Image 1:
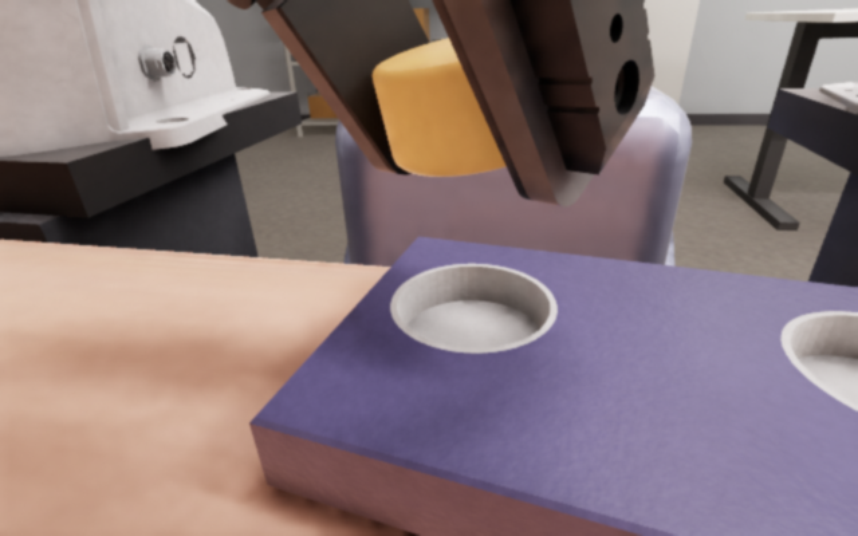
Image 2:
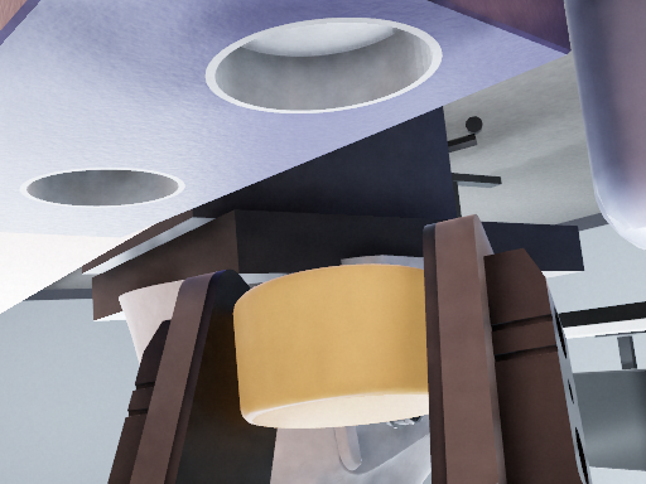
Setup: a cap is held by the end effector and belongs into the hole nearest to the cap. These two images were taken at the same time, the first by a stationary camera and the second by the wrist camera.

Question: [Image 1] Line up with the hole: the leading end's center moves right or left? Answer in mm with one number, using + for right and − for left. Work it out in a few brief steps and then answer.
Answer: Leading end at [478, 143], hole at [472, 301]
Gap along the axis ≈ 33.7 mm
Pushed straight in, it lands at [476, 302]
Its miss has a component of 3.7 px right
Scale that way ≈ 4.71 px/mm
Offset = 3.7 / 4.71 = 0.8 mm
So: -0.8

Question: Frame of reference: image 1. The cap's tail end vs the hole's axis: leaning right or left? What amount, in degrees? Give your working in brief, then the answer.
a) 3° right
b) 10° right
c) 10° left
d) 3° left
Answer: Leading end at [478, 143]
10 mm back along its center line: [468, 86]
If it were straight, that would be at [478, 83]
The difference has a component of 10.3 px left
At about 5.94 px/mm, that's 10.3 / 5.94 = 1.7 mm
Its tail end leans asin(1.7 / 10) = 10° that way, so its leading end points right
So: c

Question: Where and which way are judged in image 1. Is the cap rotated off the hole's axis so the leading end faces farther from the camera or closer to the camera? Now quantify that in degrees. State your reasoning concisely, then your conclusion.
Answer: Leading end at [478, 143]
10 mm back along its center line: [468, 86]
If it were straight, that would be at [478, 83]
The difference has a component of 0.7 px closer to the camera
At about 0.75 px/mm, that's 0.7 / 0.75 = 0.9 mm
Its tail end leans asin(0.9 / 10) = 5° that way, so its leading end points farther from the camera
So: 5° farther

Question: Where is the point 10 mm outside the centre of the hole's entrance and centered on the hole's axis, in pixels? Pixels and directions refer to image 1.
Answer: [472, 259]

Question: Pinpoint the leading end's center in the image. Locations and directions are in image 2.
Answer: [341, 297]

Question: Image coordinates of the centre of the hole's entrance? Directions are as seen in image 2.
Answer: [324, 72]

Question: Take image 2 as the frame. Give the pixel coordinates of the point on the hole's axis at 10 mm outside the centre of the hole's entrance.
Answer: [330, 136]

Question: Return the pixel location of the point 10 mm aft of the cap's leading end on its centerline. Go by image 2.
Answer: [348, 366]

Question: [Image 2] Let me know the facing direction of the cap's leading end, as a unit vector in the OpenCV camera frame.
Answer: [-0.09, -0.93, 0.35]

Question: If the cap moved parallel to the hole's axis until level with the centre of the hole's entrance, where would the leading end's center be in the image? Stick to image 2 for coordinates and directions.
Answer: [320, 74]
